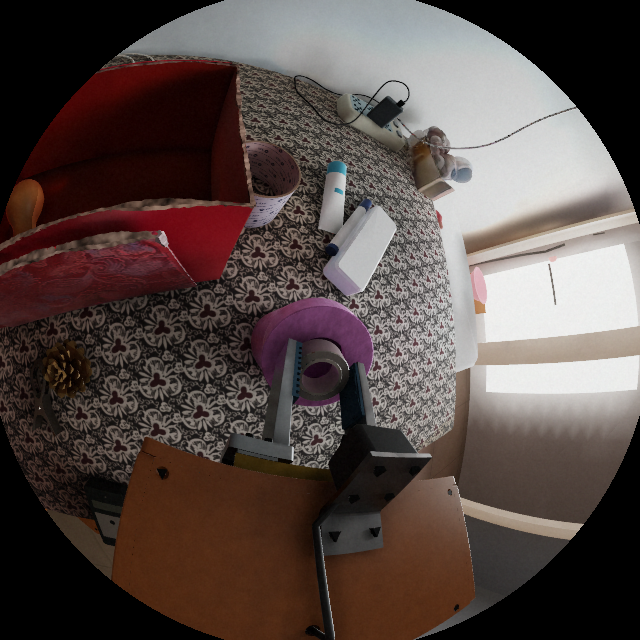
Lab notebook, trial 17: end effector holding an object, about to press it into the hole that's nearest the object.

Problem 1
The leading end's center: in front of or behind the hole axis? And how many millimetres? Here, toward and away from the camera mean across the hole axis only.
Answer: 2.4 mm in front
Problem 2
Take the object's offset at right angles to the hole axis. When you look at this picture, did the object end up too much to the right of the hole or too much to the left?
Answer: left
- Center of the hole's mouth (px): [319, 362]
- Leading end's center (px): [315, 363]
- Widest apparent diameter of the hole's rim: 54 px
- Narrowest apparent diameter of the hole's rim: 46 px
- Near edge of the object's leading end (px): [307, 340]
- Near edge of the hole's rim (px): [311, 339]
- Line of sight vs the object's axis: 31°
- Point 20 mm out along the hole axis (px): [324, 376]
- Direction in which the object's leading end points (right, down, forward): [-0.18, -0.32, 0.93]
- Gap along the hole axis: 4.6 mm
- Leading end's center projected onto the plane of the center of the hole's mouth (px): [314, 360]
